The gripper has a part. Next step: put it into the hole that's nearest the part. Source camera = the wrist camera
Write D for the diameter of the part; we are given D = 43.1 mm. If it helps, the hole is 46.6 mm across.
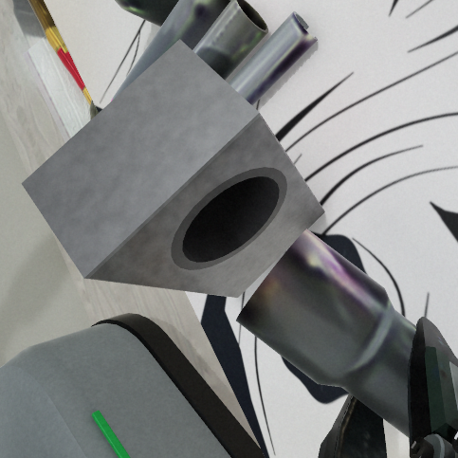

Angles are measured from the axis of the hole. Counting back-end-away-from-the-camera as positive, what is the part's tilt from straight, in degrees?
14.7 degrees

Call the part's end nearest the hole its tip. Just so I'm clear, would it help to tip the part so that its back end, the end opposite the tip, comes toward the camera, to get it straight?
Yes

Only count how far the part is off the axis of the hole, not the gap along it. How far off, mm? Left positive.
2.5 mm

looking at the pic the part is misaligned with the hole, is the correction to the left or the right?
to the right

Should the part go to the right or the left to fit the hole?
It should go to the right.

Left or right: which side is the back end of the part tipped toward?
Right
